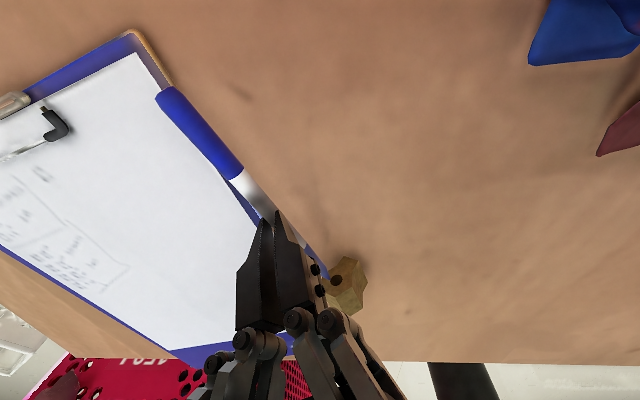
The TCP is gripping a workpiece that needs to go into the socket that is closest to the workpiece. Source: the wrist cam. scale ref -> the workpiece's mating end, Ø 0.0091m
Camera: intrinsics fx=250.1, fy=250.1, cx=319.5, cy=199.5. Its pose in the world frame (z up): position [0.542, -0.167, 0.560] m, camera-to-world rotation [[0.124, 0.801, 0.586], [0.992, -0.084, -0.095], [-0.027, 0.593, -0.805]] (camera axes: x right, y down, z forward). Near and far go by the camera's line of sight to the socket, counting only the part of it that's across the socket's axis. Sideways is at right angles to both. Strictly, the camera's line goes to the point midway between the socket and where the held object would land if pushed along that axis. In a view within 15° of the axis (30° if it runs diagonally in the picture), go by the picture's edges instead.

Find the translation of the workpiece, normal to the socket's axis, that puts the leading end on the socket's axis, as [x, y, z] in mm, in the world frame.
[-0.8, 3.4, -2.4]
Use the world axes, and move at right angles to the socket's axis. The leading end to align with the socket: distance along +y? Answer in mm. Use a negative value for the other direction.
3.4
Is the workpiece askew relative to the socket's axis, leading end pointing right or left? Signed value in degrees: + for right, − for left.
7.1
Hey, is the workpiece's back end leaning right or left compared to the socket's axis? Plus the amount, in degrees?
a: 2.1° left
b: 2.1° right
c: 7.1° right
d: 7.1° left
d
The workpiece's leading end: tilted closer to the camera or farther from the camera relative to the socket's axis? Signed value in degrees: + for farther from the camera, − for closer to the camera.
3.6
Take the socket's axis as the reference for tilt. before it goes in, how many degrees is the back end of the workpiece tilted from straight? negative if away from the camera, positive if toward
+3.6°
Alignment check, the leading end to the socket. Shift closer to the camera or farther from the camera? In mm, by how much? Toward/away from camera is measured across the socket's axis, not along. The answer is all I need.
Farther, 0.8 mm
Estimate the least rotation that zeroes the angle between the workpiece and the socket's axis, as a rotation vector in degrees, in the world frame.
[1, -6, -5]
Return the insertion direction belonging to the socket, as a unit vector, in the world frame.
[0.97, 0.24, 0.00]
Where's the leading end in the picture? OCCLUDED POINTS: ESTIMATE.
[329, 279]
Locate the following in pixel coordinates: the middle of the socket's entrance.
[336, 280]
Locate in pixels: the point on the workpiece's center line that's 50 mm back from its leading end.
[298, 243]
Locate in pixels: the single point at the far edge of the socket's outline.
[333, 275]
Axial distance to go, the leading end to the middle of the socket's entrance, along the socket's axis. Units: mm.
5.7 mm
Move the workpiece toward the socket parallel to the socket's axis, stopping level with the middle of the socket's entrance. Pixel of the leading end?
[332, 283]
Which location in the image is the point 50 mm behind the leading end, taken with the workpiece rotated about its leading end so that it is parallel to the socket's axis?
[304, 235]
